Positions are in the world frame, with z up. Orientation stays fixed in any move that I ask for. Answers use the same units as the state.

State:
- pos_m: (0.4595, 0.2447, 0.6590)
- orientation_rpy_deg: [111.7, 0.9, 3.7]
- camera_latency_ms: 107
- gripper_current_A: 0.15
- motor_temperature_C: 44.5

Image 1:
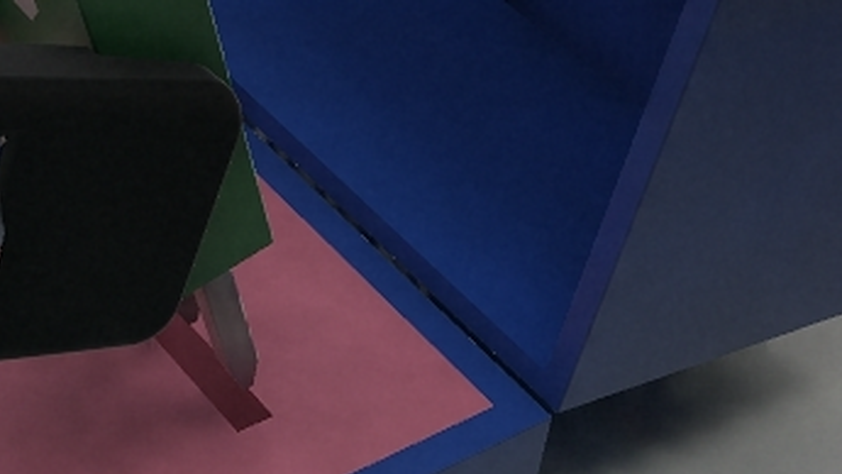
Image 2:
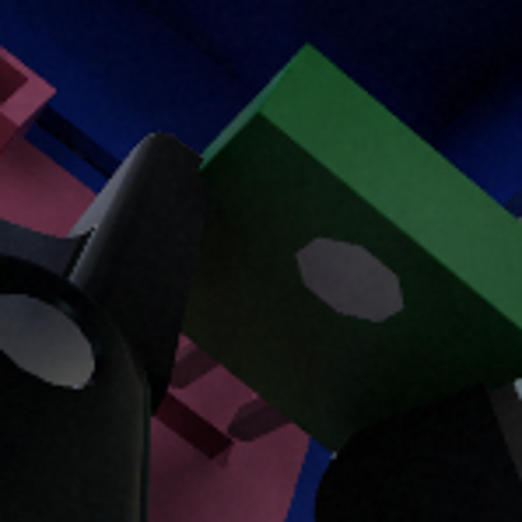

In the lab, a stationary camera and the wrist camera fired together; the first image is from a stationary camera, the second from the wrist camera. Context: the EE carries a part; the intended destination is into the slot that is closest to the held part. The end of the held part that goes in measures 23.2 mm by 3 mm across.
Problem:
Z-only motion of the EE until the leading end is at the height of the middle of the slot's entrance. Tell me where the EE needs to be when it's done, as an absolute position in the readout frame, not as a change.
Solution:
(0.4595, 0.2447, 0.6558)
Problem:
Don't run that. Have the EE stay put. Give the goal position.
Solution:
(0.4595, 0.2447, 0.6590)
